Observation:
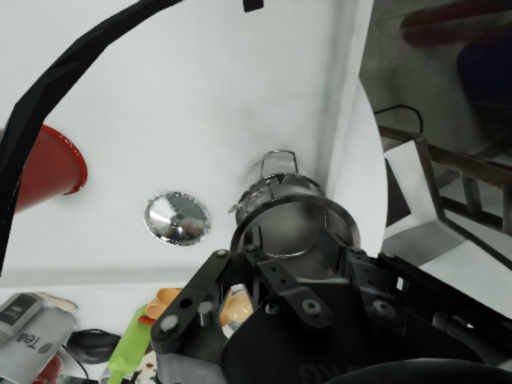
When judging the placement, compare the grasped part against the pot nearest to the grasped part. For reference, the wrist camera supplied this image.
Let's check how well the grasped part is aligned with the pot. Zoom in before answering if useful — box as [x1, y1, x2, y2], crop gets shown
[190, 100, 350, 260]
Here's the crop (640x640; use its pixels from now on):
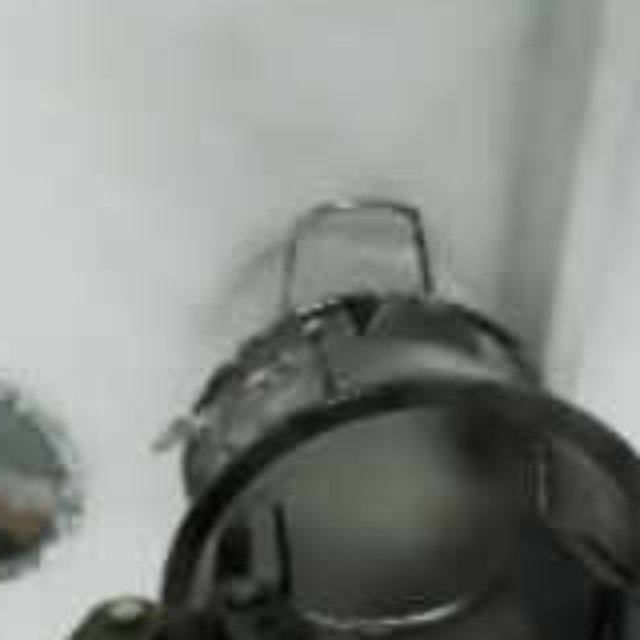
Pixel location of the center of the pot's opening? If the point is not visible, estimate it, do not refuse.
(371,472)
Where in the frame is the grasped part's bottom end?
(381,495)
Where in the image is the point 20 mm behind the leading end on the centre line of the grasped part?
(396,543)
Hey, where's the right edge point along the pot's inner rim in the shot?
(550,426)
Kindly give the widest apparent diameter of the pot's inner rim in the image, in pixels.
357
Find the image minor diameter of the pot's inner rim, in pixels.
295
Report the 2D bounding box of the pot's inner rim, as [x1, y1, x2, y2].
[194, 306, 547, 606]
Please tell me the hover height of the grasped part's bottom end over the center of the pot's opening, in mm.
4
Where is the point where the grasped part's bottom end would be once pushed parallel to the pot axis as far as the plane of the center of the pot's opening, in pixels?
(378,485)
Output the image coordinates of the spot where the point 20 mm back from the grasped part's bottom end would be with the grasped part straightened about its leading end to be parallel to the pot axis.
(396,548)
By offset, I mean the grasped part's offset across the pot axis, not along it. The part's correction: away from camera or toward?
Toward the camera.
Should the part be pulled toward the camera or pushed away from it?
pulled
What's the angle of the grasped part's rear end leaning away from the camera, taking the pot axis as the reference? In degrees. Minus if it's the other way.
-4.2
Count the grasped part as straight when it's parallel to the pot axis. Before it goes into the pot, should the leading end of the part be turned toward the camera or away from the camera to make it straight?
toward
